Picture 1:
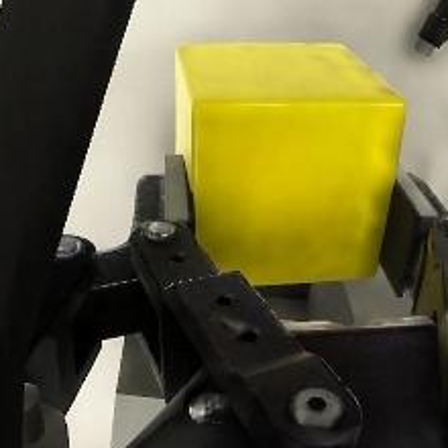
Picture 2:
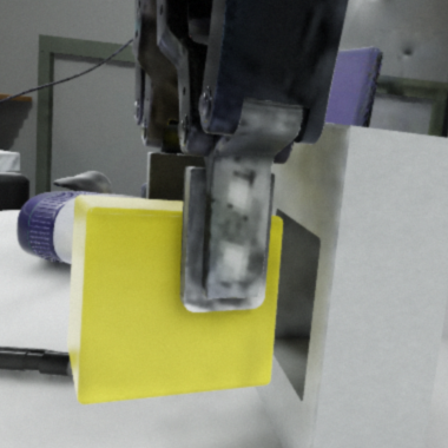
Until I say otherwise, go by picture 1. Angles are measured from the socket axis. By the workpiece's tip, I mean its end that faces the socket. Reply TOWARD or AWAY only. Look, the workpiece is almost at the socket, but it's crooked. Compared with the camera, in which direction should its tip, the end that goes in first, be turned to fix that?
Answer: TOWARD
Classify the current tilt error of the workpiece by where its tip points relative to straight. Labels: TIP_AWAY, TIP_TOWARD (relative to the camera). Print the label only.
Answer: TIP_AWAY
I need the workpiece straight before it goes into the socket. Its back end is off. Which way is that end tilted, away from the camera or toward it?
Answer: Toward the camera.
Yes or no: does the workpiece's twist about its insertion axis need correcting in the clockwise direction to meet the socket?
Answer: Yes
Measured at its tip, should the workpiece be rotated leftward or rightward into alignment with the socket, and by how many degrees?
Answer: Leftward, 6°
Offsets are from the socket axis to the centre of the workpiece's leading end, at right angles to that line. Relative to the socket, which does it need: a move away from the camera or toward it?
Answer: away
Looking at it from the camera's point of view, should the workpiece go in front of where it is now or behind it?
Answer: behind
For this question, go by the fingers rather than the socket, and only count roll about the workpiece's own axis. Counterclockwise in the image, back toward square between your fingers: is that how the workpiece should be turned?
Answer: No
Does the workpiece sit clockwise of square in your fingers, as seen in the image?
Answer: No
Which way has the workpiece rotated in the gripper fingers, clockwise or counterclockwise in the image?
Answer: Counterclockwise
